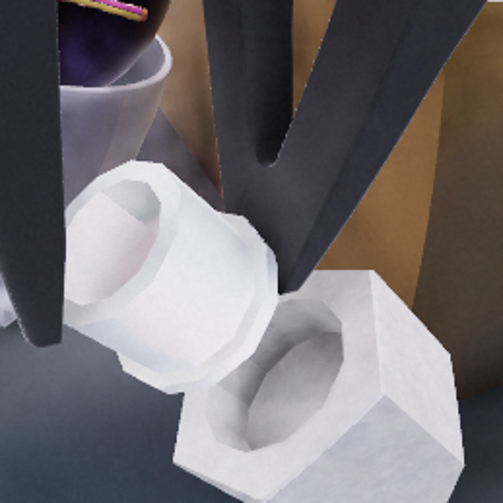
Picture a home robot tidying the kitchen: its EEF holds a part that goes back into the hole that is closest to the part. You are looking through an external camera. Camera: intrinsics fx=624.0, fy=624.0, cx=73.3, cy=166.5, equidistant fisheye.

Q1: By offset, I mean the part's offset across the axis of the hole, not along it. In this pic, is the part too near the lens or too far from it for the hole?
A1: Too near
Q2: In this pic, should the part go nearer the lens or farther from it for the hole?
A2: Farther
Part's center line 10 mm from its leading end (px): (146, 268)
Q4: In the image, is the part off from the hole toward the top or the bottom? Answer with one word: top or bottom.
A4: top
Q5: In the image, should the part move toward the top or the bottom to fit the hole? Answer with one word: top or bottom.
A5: bottom
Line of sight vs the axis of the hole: 49°
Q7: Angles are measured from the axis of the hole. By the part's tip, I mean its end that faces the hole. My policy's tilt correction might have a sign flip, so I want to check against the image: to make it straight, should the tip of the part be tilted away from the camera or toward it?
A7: The tip should be tilted toward the camera.
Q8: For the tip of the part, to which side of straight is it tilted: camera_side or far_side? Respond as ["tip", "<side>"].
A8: ["tip", "far_side"]
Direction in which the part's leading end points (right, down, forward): [0.69, 0.53, 0.50]
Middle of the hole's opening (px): (270, 371)
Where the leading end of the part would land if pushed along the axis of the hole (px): (281, 370)
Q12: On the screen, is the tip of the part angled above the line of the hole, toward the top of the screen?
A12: Yes
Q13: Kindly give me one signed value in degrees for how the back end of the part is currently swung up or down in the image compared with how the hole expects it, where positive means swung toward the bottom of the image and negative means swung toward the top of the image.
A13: +3°
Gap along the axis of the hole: 18.3 mm
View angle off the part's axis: 44°
